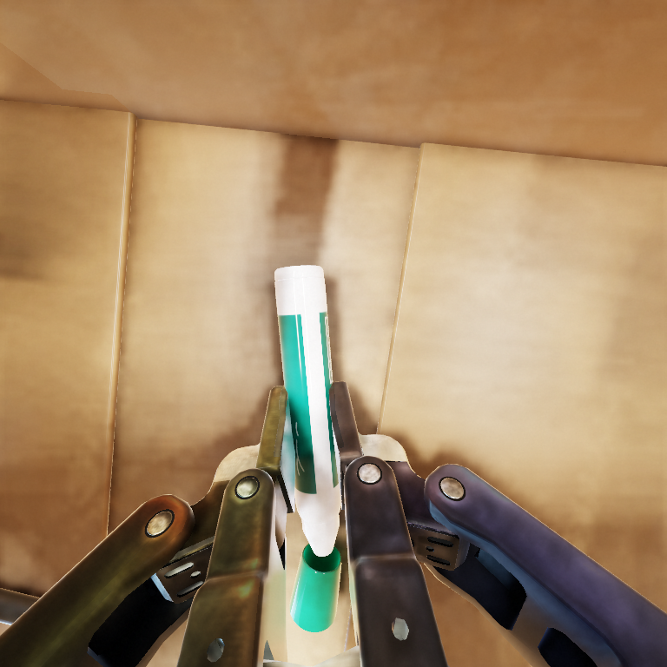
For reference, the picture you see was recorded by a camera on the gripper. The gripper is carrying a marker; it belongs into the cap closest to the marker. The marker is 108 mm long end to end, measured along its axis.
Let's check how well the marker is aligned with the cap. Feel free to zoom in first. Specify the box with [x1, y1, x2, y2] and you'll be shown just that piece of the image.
[230, 440, 420, 630]
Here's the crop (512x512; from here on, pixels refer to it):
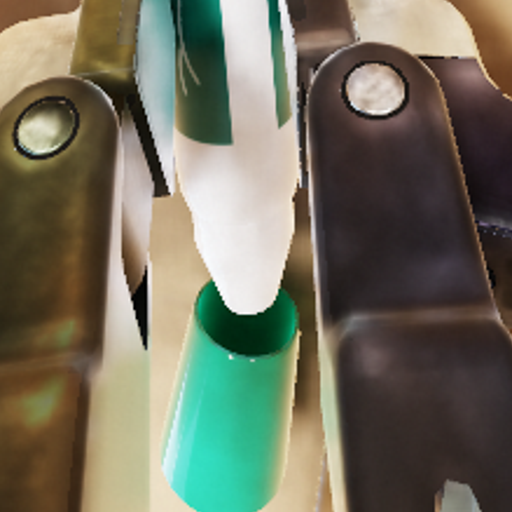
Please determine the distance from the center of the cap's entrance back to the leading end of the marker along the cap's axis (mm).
4.8 mm
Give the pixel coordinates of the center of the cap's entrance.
(246, 312)
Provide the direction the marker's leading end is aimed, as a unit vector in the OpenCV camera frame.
[0.08, 0.99, 0.10]
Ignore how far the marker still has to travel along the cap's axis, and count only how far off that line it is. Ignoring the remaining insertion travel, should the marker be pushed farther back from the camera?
Yes.
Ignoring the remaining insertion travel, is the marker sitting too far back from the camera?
No.
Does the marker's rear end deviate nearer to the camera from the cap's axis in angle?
Yes
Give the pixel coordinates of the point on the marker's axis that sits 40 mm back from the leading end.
(227, 28)
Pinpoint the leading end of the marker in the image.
(250, 291)
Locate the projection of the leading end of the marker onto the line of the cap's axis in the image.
(251, 282)
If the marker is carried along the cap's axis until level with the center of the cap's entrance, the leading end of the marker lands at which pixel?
(245, 321)
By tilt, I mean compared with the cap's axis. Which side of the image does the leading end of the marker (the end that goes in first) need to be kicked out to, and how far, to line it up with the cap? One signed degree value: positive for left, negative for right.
14°
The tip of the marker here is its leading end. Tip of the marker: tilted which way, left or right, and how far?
14° to the right
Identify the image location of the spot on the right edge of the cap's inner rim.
(295, 324)
